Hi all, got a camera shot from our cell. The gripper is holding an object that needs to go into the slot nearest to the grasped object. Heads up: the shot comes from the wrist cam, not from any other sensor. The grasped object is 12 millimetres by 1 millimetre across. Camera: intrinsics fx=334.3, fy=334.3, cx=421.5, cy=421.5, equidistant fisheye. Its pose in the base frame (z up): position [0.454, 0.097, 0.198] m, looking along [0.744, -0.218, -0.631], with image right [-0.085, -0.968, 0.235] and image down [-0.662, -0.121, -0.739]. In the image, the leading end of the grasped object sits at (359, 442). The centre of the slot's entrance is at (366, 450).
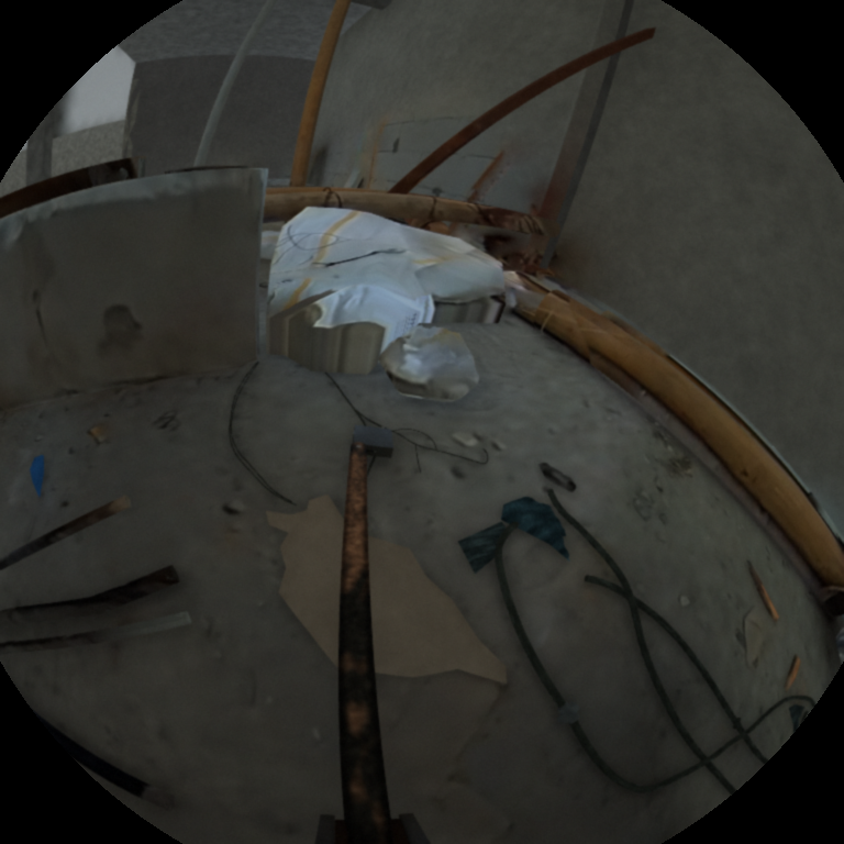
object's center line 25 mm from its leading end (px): (358, 458)
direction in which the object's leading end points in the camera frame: [-0.15, -0.38, 0.91]
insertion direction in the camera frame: [-0.13, -0.48, 0.87]
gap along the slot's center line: 2 mm
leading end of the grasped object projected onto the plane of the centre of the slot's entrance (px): (359, 441)
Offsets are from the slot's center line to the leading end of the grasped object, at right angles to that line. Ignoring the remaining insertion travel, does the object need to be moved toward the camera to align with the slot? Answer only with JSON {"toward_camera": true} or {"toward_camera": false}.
{"toward_camera": false}
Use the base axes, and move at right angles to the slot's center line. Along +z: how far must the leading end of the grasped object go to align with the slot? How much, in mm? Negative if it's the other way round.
-7
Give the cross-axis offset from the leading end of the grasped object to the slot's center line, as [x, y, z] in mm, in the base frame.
[-1.7, -6.3, -7.4]
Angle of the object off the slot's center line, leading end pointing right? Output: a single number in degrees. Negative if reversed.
0.0
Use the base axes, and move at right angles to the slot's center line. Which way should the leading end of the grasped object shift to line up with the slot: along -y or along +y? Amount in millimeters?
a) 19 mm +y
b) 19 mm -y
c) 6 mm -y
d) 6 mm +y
c
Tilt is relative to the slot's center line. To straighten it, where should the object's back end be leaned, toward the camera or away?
It should be leaned away from the camera.
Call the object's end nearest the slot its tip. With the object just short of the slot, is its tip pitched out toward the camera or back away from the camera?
Back away from the camera
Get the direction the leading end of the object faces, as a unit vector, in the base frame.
[0.94, -0.01, -0.33]
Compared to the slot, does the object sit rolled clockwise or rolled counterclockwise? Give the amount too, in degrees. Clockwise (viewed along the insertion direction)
2.5° counterclockwise
